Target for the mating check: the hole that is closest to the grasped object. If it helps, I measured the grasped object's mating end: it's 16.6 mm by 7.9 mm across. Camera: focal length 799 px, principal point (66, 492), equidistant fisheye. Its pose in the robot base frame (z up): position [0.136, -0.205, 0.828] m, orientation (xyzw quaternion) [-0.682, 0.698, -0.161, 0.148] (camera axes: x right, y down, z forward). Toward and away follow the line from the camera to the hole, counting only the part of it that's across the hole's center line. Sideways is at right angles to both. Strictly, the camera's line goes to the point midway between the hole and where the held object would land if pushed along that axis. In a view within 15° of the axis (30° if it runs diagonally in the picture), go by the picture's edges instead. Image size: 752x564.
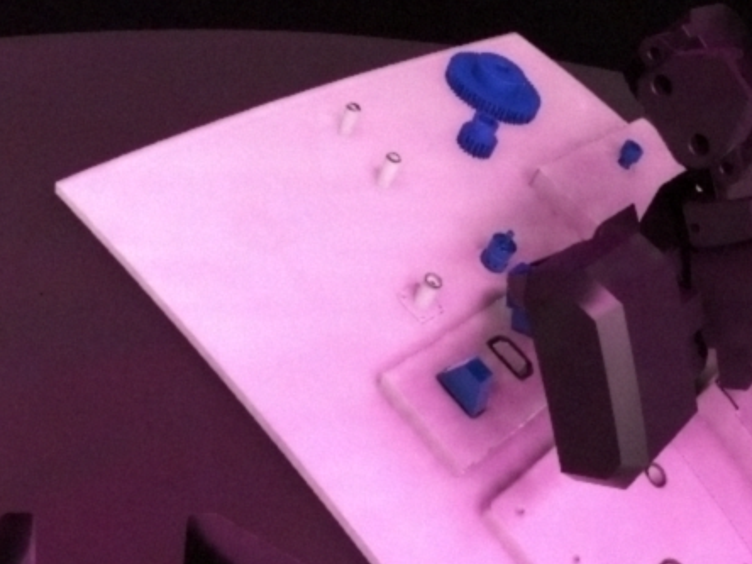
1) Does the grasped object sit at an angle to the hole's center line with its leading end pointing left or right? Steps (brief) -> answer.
Leading end at (531, 332)
10 mm back along its center line: (533, 311)
If it were straight, that would be at (542, 318)
The difference has a component of 11.0 px left
At about 2.47 px/mm, that's 11.0 / 2.47 = 4.5 mm
Its tail end leans asin(4.5 / 10) = 27° that way, so its leading end points right
Answer: right
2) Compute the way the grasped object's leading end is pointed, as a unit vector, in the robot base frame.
[-0.39, -0.23, -0.89]
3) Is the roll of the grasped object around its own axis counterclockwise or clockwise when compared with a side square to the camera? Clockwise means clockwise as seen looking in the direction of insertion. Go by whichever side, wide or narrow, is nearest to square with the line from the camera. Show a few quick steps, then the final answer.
Across its leading end, its midline runs from (514, 325) to (548, 339)
Square to the camera, that would run from (512, 329) to (550, 335)
So it's rolled about 24° clockwise
Answer: clockwise
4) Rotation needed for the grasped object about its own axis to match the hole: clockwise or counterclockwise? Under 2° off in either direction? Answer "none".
clockwise
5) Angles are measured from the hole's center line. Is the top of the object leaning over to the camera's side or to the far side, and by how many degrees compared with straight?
To the far side, 5 degrees.
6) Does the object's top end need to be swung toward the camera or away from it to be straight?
The top end needs to be swung toward the camera.
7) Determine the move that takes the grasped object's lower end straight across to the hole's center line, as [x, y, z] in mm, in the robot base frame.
[0.8, -0.5, 0.0]
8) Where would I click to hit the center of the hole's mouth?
(512, 356)
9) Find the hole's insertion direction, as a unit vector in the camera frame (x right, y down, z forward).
[-0.01, 0.43, 0.90]
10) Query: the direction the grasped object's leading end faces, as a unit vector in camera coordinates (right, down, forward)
[0.23, 0.73, 0.64]
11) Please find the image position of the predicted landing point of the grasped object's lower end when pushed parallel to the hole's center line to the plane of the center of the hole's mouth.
(511, 357)
